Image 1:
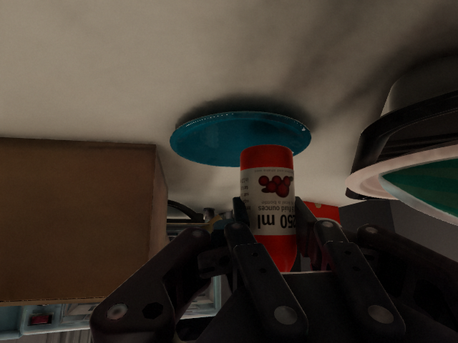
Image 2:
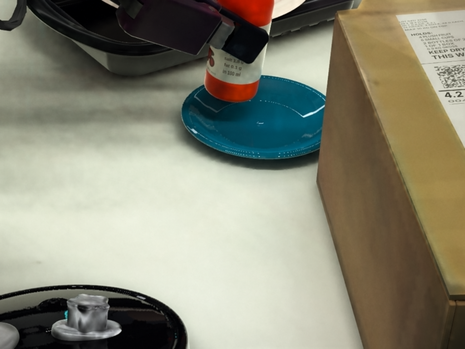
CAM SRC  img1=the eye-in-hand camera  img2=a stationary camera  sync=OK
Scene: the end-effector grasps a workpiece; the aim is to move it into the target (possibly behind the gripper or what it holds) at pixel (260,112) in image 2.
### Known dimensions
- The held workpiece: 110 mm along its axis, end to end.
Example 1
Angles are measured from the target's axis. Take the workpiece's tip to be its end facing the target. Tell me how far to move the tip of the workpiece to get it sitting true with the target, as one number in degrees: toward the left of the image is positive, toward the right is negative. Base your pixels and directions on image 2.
-6°

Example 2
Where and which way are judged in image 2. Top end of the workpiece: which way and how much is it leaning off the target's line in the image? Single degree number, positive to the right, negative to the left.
6°

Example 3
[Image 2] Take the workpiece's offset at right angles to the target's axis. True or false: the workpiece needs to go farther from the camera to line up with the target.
False

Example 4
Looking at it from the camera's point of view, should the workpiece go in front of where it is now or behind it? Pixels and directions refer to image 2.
front

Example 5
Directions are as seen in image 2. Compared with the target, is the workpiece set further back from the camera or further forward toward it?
Further back

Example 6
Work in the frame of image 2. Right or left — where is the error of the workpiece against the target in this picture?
Left

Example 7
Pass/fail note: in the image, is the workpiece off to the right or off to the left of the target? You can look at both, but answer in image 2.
Off to the left

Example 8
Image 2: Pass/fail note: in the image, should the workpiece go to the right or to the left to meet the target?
To the right
